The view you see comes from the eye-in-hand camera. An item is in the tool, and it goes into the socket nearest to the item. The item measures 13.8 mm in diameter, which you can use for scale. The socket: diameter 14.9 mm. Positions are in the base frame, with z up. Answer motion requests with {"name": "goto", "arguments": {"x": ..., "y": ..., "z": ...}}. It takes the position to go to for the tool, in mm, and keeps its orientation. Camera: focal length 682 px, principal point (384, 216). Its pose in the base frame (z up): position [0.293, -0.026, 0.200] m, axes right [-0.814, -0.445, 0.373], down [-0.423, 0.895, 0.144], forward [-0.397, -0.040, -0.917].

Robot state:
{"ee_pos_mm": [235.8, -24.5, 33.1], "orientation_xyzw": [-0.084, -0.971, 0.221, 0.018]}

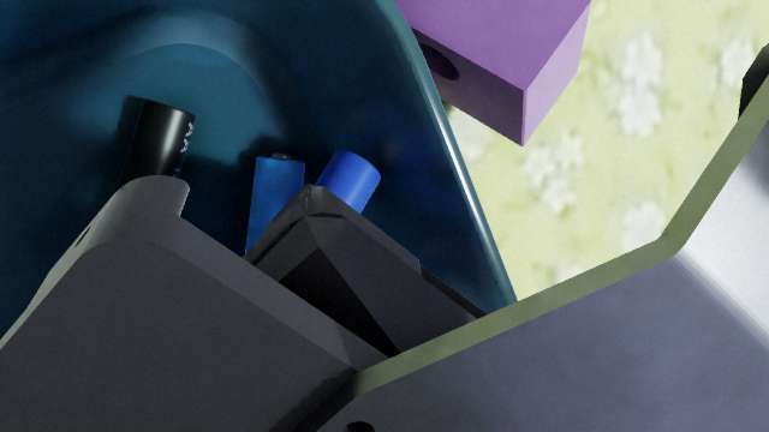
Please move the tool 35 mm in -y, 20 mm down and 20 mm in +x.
{"name": "goto", "arguments": {"x": 255.8, "y": -59.5, "z": 13.1}}
